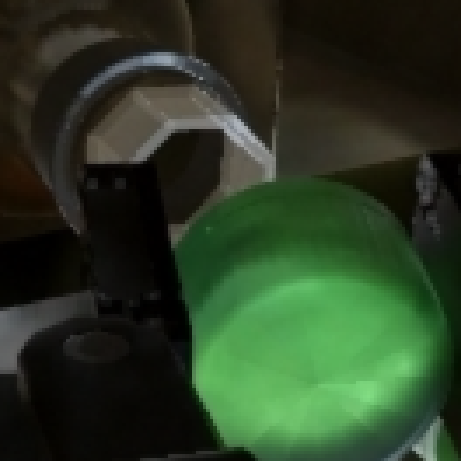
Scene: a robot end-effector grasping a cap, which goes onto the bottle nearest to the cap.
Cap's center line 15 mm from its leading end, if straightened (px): (355, 354)

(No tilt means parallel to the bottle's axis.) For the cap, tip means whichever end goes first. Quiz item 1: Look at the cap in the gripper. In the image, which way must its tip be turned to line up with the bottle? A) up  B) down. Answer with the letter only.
B

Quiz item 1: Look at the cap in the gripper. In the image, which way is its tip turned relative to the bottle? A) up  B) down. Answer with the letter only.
A
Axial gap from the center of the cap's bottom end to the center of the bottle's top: 34.0 mm
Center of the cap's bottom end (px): (288, 294)
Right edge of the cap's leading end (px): (417, 297)
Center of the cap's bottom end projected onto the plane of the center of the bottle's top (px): (170, 188)
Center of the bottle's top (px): (197, 197)

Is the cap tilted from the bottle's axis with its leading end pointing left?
No
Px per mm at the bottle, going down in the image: 8.1
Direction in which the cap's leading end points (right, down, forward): [-0.02, -0.53, 0.85]

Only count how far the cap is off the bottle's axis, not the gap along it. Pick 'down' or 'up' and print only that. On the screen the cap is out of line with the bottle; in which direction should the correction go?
down

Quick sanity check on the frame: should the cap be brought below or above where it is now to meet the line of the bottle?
Below
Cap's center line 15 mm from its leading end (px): (314, 373)
